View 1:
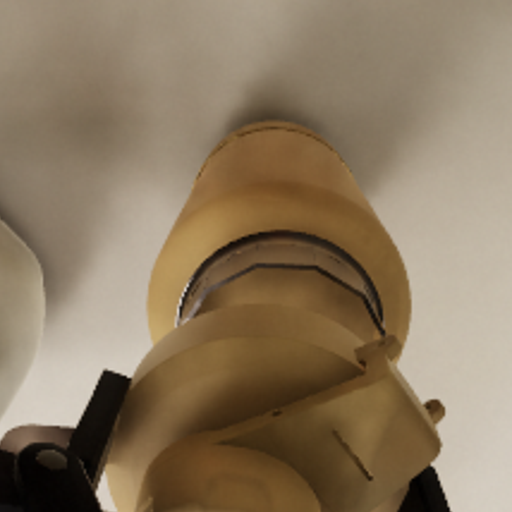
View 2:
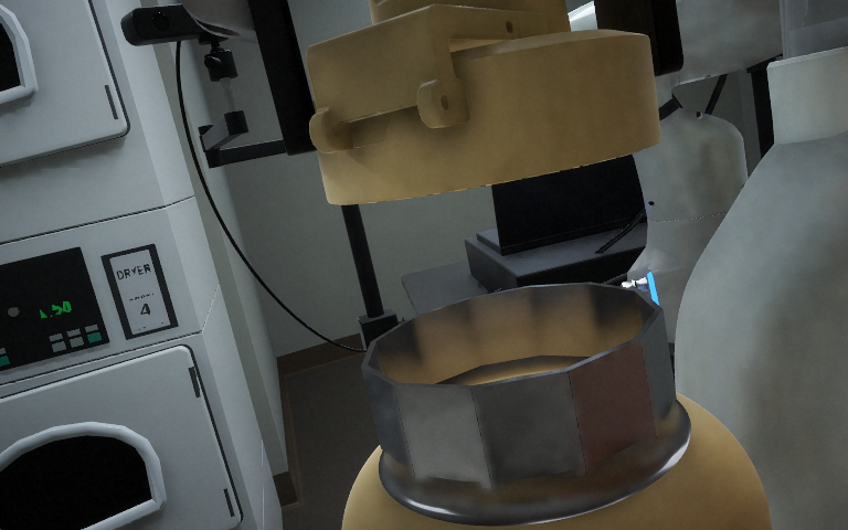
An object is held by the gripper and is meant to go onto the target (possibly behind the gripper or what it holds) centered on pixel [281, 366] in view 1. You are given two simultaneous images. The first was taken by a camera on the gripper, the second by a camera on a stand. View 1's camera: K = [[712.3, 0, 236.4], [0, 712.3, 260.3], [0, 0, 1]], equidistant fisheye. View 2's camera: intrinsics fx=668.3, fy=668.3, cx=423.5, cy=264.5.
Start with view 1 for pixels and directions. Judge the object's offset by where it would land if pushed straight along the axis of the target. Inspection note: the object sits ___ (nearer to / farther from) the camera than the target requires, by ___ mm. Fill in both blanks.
Farther from, 3.0 mm
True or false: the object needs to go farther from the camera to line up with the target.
False
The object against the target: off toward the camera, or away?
away
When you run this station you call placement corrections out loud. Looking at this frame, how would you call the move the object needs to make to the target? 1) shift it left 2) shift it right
2
